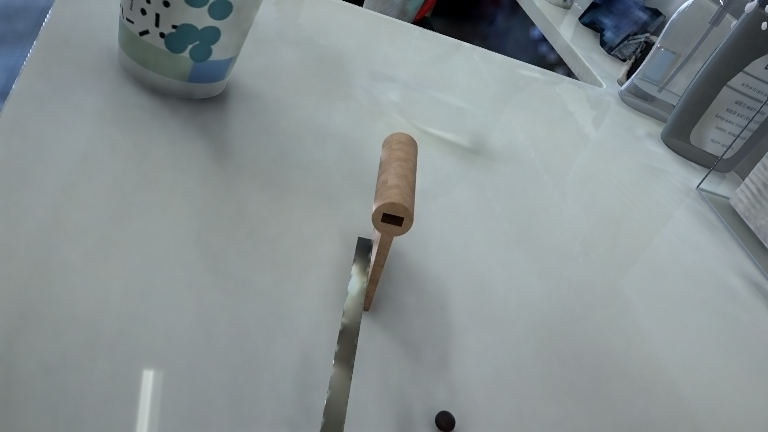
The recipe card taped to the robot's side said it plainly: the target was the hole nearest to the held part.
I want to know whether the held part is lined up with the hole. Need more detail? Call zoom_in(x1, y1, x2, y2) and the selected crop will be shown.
zoom_in(280, 160, 420, 300)
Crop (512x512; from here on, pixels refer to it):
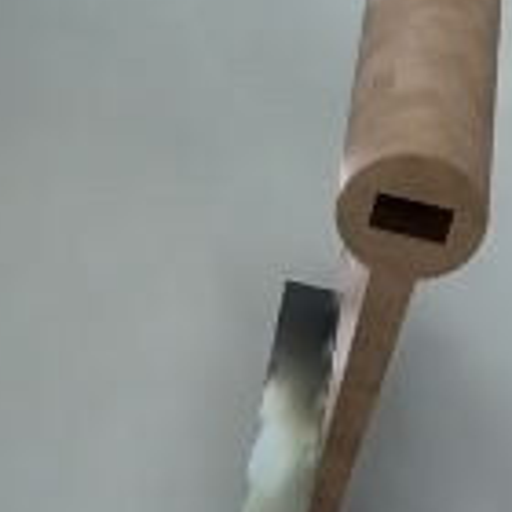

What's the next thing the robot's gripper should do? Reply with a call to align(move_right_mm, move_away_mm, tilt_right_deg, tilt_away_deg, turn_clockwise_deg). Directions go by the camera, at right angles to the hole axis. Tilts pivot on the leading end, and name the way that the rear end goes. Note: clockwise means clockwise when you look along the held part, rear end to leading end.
align(9.2, 5.3, 1, 2, 1)

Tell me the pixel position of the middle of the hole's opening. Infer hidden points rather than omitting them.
[411, 218]

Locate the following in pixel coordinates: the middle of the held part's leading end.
[312, 294]

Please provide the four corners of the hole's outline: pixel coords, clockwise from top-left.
[377, 192], [455, 210], [444, 245], [367, 226]

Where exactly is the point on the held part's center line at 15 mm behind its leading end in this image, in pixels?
[297, 380]

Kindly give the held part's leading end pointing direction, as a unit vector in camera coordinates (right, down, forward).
[0.08, -0.52, 0.85]

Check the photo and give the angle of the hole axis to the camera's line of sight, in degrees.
34

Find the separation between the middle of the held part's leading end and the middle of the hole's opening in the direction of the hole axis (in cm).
2.35

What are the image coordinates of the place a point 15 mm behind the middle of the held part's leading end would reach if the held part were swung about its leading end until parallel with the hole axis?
[298, 385]

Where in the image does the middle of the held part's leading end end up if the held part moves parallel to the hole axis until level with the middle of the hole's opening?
[332, 167]
